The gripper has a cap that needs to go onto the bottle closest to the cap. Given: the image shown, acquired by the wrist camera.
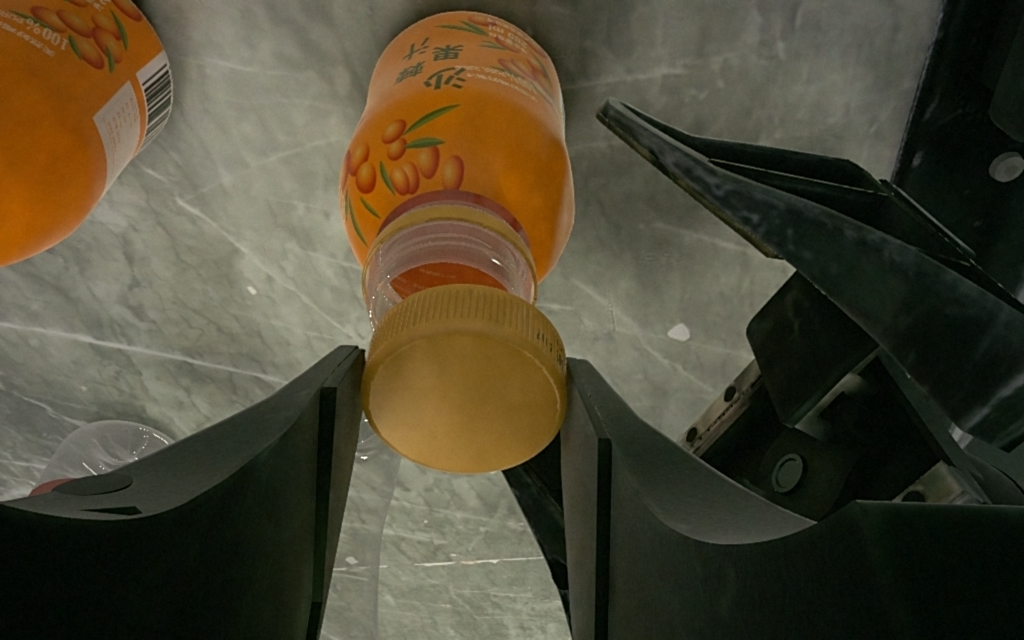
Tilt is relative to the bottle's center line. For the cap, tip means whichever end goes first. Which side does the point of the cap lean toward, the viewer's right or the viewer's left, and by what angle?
The viewer's right, 2°
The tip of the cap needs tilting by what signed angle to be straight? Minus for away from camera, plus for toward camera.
+2°
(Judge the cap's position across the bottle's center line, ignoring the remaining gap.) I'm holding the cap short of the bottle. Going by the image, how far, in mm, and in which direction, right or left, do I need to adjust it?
5.0 mm, left
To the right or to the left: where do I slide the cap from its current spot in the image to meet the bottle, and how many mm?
To the left, 5.0 mm
